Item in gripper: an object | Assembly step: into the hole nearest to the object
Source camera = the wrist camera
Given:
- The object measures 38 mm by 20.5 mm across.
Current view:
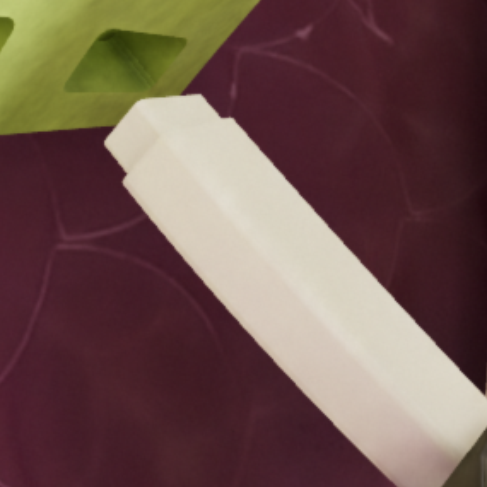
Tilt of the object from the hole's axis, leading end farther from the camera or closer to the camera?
Closer
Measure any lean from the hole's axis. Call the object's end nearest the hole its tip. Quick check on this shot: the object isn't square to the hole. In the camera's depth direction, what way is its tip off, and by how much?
Toward the camera, 4.7°
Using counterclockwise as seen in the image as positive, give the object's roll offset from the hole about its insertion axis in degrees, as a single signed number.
-2.1
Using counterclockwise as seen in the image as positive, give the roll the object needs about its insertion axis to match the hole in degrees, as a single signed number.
2.1
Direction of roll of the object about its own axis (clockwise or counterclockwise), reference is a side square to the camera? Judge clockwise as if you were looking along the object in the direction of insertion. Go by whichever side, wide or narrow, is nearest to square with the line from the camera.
Counterclockwise
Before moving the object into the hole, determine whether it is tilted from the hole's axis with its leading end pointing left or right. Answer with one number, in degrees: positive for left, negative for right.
1.1
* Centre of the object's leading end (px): (155, 117)
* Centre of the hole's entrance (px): (128, 63)
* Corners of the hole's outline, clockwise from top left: (103, 27), (191, 38), (149, 91), (58, 92)
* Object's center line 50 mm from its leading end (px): (278, 262)
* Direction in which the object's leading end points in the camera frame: [-0.67, -0.74, 0.07]
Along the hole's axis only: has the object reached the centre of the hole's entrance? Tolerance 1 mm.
No
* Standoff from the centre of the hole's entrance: 18.0 mm
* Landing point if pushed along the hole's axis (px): (118, 70)
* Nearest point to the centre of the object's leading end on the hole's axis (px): (165, 110)
